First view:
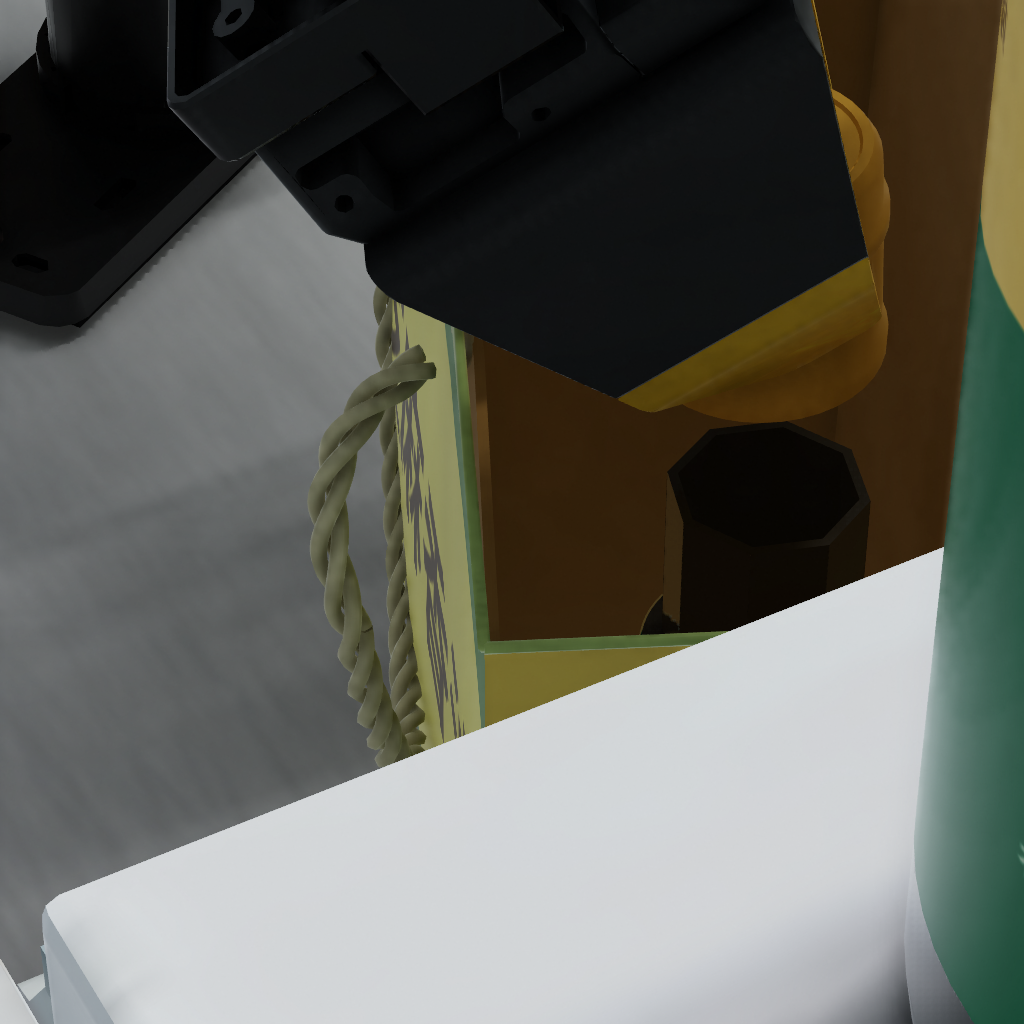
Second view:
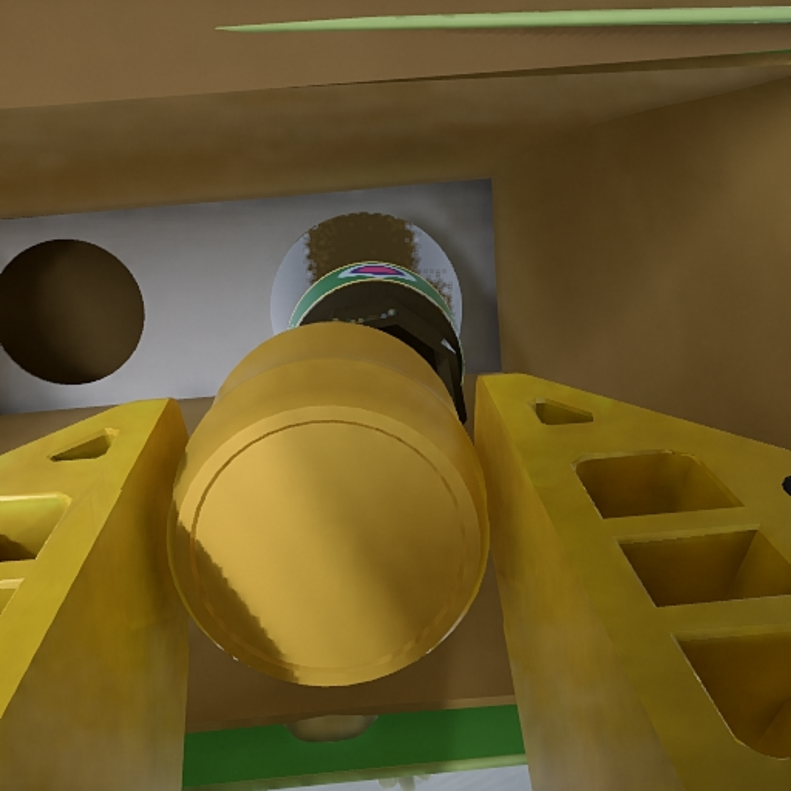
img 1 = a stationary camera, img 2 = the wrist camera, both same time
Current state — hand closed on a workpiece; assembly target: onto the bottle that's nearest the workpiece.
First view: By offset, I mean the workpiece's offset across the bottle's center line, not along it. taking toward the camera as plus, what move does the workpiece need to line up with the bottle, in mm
+6.7 mm
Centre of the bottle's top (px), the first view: [768, 485]
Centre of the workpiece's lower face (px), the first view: [762, 341]
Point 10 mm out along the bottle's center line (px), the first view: [772, 431]
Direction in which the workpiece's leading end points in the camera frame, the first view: [0.06, 0.74, 0.68]
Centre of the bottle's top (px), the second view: [380, 402]
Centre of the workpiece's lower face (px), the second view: [334, 444]
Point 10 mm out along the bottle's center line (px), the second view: [382, 416]
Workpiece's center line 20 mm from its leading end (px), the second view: [331, 498]
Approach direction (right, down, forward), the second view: [-0.05, -0.20, 0.98]
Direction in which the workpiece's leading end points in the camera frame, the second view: [-0.05, -0.25, 0.97]
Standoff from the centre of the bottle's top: 0.0203 m
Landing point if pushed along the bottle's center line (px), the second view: [337, 411]
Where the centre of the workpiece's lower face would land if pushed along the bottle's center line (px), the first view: [756, 453]

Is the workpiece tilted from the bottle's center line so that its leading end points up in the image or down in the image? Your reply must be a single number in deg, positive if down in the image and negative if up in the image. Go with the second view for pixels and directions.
-3

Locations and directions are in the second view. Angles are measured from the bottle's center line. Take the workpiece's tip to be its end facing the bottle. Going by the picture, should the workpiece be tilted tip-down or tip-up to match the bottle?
tip-down
